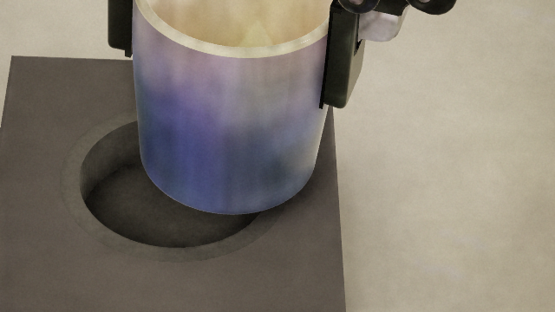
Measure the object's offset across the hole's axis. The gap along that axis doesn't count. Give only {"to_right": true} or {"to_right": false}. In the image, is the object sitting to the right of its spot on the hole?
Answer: {"to_right": true}
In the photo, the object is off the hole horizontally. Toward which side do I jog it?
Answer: The left side
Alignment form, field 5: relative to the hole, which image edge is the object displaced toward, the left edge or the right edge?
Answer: Right edge
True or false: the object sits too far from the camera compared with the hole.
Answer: True
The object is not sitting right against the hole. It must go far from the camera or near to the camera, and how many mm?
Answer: Near to the camera, by 8 mm.
